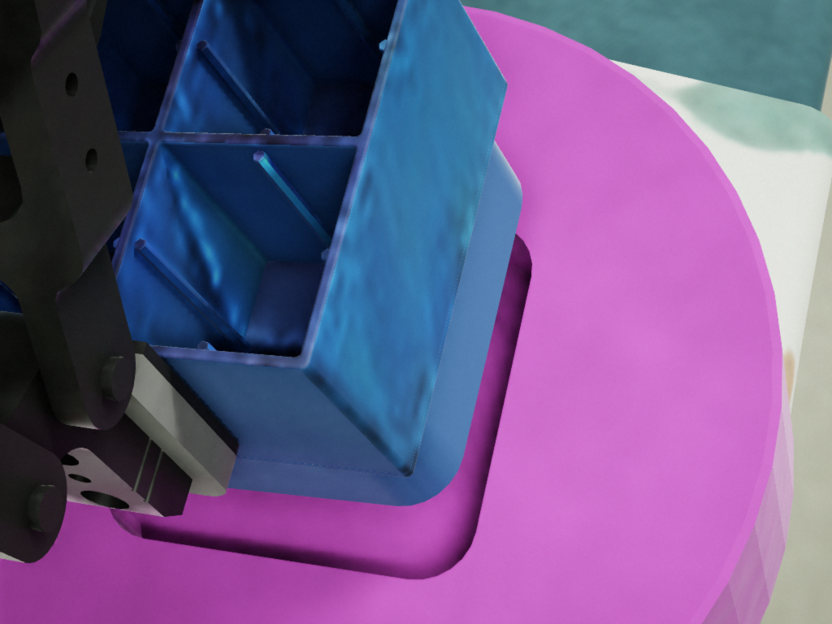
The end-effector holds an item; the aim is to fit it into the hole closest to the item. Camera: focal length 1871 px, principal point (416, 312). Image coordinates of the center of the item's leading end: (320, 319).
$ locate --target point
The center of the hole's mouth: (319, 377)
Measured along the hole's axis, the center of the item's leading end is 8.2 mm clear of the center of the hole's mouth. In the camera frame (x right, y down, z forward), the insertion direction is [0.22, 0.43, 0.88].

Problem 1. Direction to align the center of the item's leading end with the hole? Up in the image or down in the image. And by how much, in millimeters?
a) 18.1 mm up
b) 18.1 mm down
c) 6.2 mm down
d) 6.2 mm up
c
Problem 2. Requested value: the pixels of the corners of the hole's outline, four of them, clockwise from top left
(194, 194), (541, 227), (463, 588), (93, 530)
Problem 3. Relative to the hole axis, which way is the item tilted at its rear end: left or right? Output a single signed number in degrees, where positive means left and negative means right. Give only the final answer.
7.8
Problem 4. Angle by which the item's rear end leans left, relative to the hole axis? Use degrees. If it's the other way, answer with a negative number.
7.8
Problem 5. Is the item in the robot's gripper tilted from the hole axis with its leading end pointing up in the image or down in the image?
down
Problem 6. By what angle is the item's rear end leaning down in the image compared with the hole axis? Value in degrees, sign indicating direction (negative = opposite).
-1.9
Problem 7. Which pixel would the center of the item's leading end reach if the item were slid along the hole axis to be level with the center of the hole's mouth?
(333, 340)
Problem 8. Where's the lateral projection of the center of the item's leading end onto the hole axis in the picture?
(305, 356)
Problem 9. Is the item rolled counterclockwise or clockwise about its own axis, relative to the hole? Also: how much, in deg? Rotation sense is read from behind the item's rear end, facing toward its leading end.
0.6° clockwise
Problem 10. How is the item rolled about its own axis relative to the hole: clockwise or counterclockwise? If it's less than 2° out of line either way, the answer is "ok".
ok
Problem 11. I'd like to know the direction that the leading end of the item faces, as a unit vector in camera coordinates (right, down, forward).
[0.35, 0.44, 0.83]
